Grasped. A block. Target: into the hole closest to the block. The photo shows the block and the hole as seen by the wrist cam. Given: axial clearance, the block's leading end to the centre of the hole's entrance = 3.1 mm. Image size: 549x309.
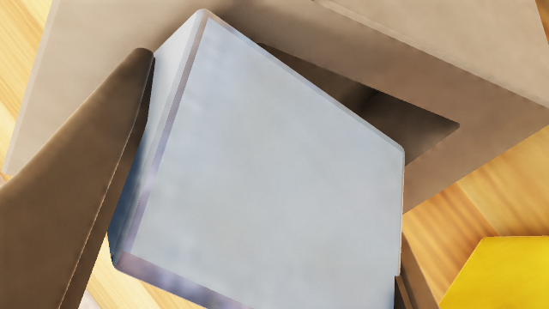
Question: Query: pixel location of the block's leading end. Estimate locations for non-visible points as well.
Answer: (241, 127)
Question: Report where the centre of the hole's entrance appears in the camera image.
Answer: (304, 145)
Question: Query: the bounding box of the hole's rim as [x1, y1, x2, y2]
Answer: [164, 40, 463, 214]
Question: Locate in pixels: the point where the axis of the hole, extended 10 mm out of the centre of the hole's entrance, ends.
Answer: (304, 209)
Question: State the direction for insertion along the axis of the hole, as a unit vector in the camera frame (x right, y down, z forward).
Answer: [0.03, -0.83, 0.55]
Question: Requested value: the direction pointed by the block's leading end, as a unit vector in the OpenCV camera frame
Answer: [0.18, -0.82, 0.55]
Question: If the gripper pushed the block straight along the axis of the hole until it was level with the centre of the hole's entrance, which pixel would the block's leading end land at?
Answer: (243, 107)
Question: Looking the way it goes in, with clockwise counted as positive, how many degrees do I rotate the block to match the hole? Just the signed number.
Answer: -10
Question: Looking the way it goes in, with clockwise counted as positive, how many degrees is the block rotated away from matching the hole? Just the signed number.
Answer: +10
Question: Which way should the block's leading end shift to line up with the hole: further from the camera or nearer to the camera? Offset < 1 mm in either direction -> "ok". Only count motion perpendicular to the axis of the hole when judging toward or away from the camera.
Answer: further
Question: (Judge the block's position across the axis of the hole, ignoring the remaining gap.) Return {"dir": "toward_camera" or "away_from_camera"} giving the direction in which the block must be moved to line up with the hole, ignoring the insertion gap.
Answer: {"dir": "away_from_camera"}
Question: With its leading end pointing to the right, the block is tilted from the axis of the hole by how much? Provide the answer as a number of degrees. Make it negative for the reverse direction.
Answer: 9
